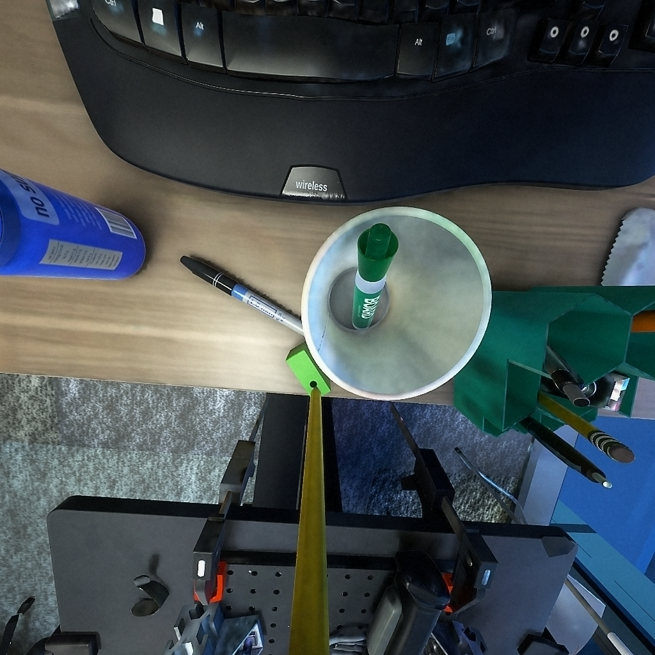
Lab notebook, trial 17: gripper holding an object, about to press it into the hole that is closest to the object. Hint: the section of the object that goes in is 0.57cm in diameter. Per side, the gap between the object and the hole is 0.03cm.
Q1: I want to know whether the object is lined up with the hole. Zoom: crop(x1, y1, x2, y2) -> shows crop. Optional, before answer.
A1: crop(260, 330, 360, 430)
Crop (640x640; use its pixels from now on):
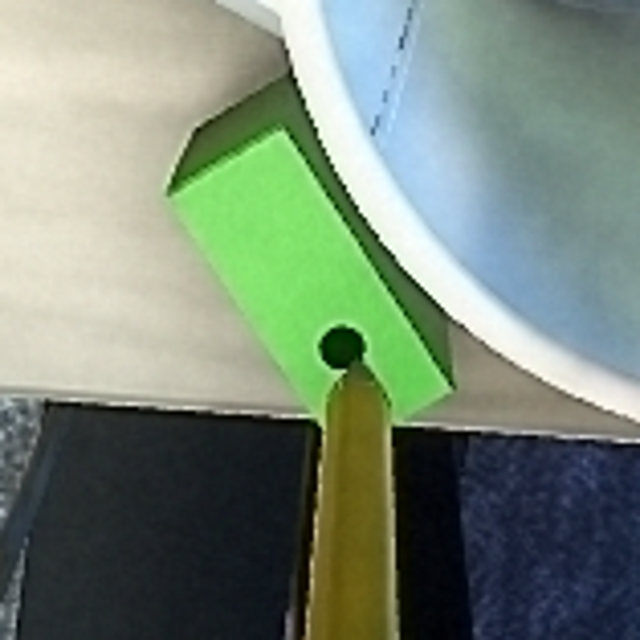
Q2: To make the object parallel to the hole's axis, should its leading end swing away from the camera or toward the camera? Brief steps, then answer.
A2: Leading end at (359, 355)
50 mm back along its center line: (354, 558)
If it were straight, that would be at (350, 605)
The difference has a component of 45.6 px toward the camera
At about 10.27 px/mm, that's 45.6 / 10.27 = 4.4 mm
Its rear end leans asin(4.4 / 50) = 5° that way, so its leading end points away from the camera
=> toward
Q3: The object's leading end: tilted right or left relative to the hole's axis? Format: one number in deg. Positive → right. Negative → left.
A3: 0
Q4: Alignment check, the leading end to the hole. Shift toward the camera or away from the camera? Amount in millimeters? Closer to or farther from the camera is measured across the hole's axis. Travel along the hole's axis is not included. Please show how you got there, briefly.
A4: Leading end at (359, 355), hole at (342, 347)
Gap along the axis ≈ 14.2 mm
Pushed straight in, it lands at (360, 308)
Its miss has a component of 39.7 px toward the camera
Scale that way ≈ 7.01 px/mm
Offset = 39.7 / 7.01 = 5.7 mm
=> away, 5.7 mm
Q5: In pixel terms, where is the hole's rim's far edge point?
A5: (341, 369)
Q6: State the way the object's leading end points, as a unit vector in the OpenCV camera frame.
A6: [-0.04, -0.09, 0.99]
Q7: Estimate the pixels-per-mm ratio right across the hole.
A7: 7.4
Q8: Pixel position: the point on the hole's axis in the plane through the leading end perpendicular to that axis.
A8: (339, 397)
